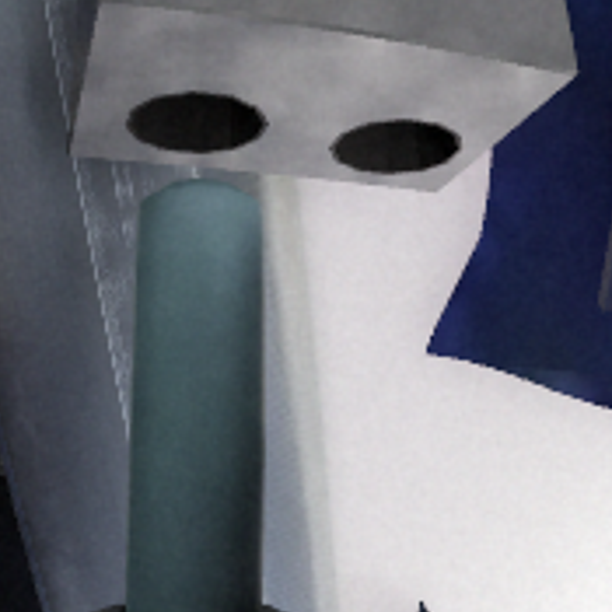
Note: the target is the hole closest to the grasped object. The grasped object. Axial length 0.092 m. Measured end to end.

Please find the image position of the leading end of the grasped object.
[201, 193]

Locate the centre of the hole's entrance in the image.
[196, 124]

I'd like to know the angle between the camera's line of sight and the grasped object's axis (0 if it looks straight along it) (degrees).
68.0

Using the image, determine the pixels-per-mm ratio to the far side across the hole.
2.9

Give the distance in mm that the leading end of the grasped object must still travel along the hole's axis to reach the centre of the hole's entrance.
13.2 mm

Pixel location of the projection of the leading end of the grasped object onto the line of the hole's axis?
[195, 206]

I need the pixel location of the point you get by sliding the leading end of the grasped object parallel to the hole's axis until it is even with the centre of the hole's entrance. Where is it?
[202, 110]

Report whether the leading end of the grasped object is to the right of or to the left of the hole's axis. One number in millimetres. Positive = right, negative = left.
+0.8

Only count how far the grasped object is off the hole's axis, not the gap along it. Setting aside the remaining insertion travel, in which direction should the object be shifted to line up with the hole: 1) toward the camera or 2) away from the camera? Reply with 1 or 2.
2

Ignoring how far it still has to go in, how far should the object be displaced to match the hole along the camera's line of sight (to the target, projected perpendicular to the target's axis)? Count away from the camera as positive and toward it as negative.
+4.8 mm
